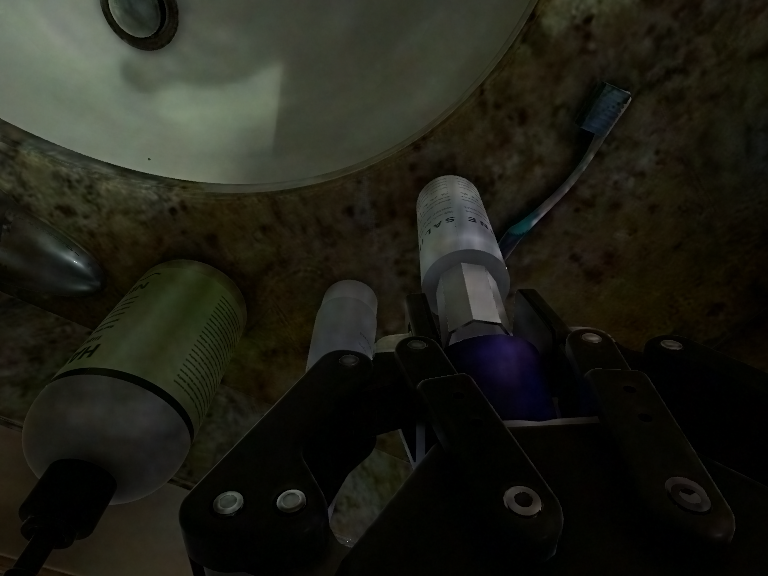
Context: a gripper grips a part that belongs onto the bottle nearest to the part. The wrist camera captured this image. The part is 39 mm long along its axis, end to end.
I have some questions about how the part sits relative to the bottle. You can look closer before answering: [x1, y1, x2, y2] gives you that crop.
[400, 290, 560, 450]
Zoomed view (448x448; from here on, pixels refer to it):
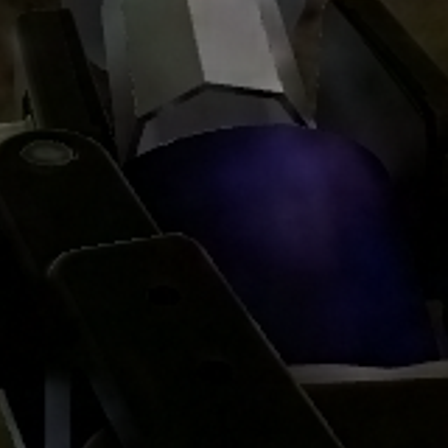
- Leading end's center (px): (234, 211)
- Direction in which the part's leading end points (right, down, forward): [-0.03, -0.74, 0.67]
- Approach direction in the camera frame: [0.03, -0.55, 0.84]
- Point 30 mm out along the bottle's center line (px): (262, 356)
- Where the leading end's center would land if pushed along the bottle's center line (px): (226, 173)

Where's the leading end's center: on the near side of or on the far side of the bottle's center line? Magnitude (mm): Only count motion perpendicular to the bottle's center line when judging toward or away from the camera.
Far side, 2.2 mm

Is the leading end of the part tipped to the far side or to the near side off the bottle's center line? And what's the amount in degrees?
Near side, 15°

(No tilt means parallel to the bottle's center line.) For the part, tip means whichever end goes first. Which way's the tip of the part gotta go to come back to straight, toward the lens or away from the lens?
Away
